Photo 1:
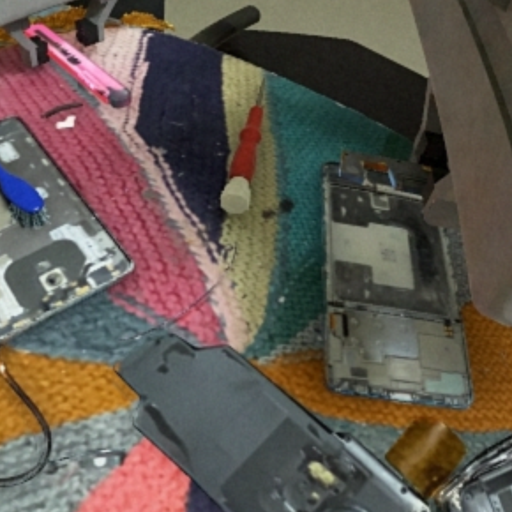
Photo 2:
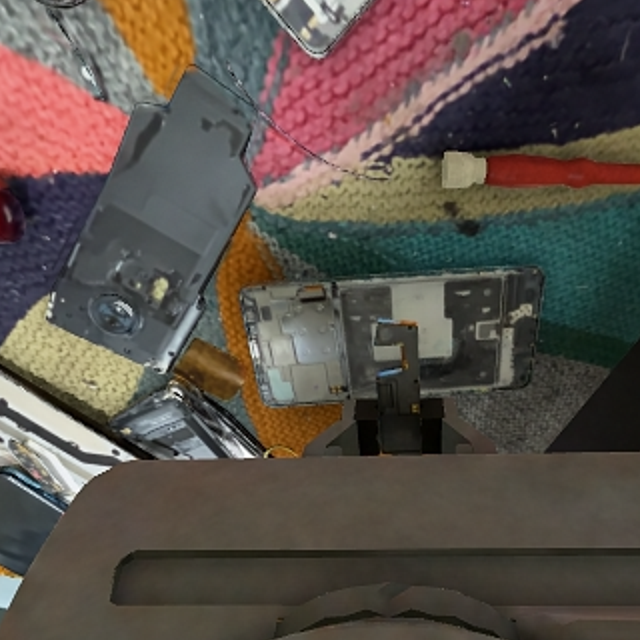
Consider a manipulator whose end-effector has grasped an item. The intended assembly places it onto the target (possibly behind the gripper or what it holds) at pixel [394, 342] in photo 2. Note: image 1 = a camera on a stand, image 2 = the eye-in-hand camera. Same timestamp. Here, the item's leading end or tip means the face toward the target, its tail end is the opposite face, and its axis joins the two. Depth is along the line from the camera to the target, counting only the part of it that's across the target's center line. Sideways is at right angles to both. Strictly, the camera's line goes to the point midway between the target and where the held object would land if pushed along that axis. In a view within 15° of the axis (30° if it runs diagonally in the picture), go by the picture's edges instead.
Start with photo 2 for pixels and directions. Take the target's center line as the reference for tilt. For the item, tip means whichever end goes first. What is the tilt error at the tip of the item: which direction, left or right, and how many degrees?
Right, 3°

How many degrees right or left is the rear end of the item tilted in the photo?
3° left.

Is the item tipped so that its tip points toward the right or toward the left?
Its tip points toward the right.

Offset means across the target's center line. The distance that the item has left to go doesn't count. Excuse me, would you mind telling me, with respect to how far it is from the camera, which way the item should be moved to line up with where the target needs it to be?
Farther from the camera

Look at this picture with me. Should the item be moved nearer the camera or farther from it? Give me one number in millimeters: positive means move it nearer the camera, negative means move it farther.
-13 mm

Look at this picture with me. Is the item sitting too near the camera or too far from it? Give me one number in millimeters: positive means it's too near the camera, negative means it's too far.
+13 mm
